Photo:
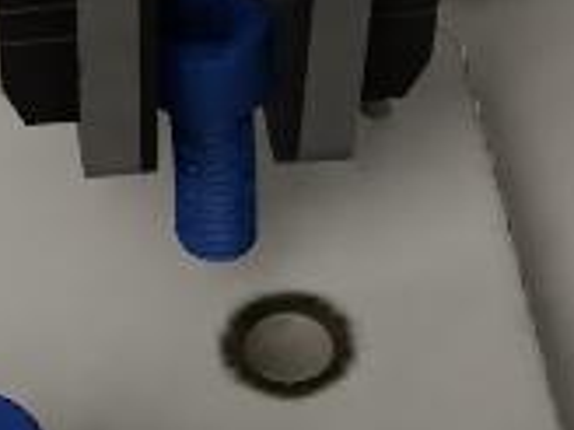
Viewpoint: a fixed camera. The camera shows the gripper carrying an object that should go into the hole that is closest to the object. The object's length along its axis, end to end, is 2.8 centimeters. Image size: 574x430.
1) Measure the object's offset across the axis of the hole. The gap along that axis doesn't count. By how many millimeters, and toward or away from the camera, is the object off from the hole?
3 mm away from the camera.

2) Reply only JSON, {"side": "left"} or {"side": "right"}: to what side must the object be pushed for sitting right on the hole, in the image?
{"side": "right"}

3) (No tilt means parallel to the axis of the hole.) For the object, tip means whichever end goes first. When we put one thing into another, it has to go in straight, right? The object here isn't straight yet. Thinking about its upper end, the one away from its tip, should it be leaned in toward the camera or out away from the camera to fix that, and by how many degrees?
In toward the camera, 7 degrees.
